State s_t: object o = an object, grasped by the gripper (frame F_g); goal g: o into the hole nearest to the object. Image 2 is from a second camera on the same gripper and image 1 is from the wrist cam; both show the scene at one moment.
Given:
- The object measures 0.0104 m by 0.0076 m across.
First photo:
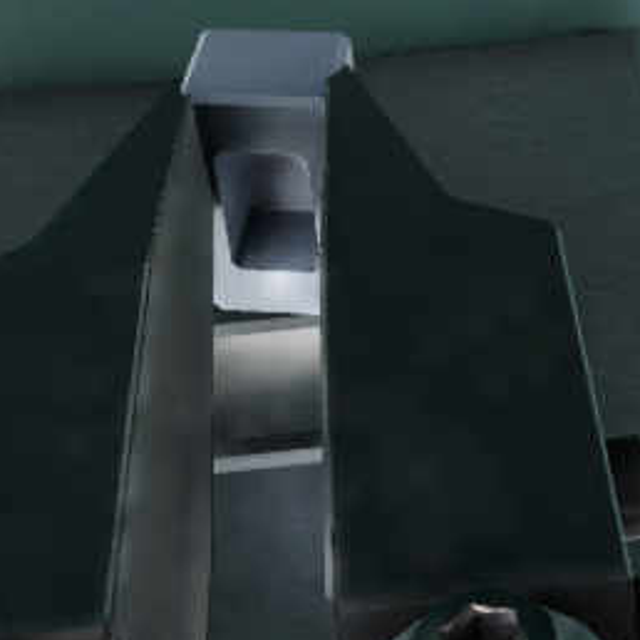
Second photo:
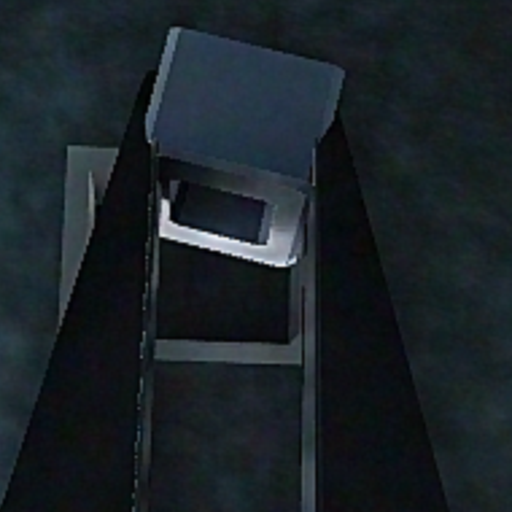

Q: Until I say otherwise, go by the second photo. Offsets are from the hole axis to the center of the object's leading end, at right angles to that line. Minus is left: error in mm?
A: 2.2 mm
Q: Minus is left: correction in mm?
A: -2.2 mm
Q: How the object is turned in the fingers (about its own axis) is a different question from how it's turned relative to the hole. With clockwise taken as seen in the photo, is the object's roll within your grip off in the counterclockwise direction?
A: No
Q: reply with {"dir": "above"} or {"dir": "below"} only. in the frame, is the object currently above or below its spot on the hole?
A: {"dir": "above"}
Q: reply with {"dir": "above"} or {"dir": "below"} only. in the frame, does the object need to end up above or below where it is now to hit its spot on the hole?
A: {"dir": "below"}
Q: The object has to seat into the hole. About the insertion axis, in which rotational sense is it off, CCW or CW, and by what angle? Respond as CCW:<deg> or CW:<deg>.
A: CW:12
